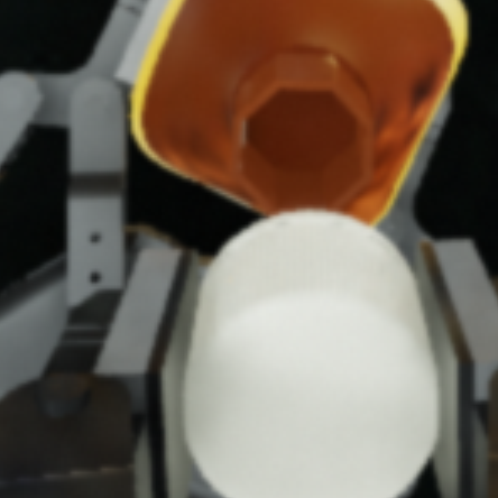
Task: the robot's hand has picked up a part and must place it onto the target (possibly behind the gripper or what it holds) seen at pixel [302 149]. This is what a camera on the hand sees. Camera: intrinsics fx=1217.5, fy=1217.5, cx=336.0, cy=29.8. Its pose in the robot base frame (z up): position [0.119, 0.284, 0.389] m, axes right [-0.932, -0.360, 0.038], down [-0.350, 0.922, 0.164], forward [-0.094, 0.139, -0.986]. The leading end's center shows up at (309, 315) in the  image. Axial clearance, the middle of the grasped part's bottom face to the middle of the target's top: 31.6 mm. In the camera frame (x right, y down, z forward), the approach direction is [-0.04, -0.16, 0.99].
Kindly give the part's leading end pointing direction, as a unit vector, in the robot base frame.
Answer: [0.01, -0.04, -1.00]

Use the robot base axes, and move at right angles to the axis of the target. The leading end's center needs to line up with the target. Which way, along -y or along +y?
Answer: -y

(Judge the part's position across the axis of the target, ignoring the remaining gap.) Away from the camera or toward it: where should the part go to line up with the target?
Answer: Toward it

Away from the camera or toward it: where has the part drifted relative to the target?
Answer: Away from it

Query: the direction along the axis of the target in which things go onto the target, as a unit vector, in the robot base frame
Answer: [0.00, 0.00, -1.00]

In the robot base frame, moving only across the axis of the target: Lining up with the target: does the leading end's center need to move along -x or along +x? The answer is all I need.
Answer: +x
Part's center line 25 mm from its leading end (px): (312, 414)
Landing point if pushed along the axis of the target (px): (305, 235)
